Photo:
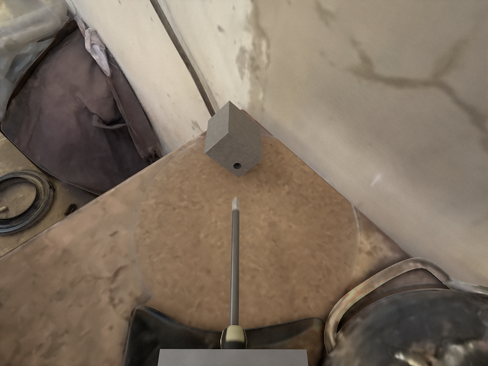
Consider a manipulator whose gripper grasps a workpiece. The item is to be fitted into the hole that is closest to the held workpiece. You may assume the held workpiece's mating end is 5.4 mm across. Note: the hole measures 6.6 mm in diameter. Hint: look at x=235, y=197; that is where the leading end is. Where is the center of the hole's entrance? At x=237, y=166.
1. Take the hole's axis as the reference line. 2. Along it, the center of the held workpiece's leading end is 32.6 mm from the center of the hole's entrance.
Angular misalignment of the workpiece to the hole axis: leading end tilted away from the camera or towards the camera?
Towards
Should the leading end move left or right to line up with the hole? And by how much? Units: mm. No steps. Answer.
1 mm right
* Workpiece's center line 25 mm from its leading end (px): x=235, y=224
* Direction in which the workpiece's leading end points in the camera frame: [-0.01, -0.71, 0.71]
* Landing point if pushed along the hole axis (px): x=236, y=167
